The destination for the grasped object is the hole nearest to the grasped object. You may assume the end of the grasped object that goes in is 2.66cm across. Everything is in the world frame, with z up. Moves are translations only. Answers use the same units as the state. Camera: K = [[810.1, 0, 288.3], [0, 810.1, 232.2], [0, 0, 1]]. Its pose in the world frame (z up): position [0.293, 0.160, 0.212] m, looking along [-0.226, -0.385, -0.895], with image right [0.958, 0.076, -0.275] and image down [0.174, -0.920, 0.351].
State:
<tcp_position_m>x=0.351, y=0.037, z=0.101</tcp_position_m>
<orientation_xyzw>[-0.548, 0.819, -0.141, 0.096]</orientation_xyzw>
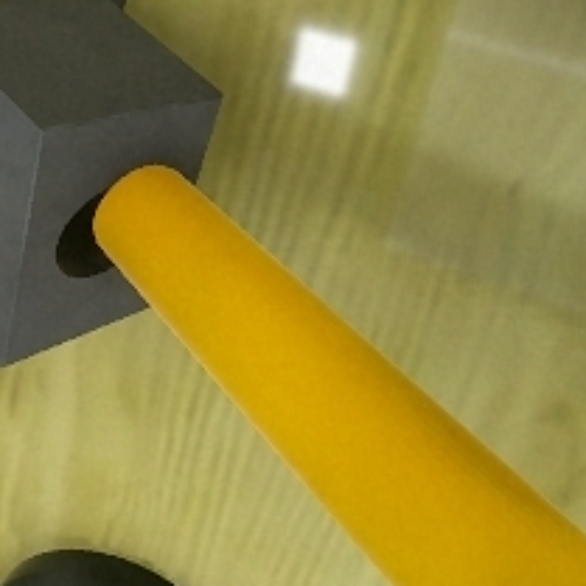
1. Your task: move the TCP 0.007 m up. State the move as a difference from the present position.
x=0.000, y=0.000, z=0.007
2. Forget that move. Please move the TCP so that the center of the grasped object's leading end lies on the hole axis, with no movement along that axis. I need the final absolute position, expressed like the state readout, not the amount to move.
x=0.347, y=0.030, z=0.105
